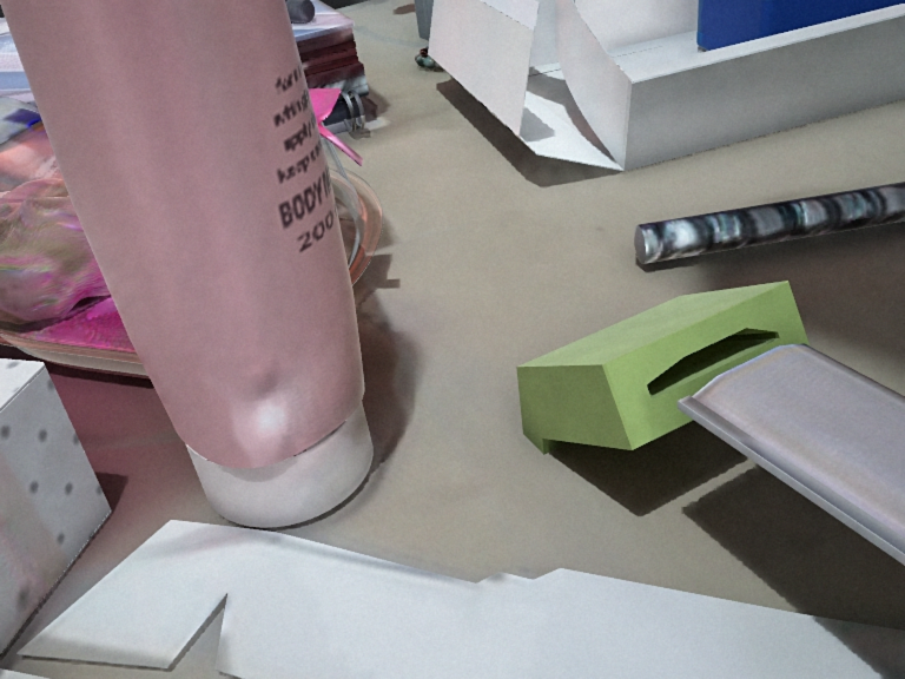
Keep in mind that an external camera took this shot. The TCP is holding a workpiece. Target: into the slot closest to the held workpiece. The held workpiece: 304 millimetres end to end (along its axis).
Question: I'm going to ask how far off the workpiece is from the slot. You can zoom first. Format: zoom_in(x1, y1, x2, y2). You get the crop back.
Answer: zoom_in(570, 230, 900, 560)
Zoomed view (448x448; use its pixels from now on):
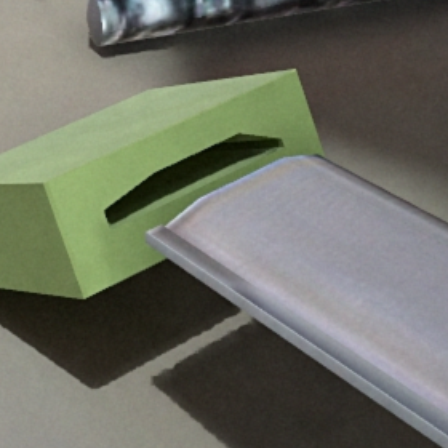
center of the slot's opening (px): (194, 171)
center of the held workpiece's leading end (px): (233, 190)
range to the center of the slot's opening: 19.0 cm
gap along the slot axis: 10.5 mm
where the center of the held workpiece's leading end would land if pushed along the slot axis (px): (186, 190)
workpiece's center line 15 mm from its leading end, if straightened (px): (312, 189)

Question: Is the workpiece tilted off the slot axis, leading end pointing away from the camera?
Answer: no

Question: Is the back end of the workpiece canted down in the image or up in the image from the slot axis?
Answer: down

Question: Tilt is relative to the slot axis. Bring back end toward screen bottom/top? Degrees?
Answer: Toward screen top, 26°

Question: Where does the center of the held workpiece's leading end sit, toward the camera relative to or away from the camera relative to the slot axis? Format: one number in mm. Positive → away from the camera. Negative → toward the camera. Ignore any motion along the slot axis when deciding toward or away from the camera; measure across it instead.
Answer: -1.6
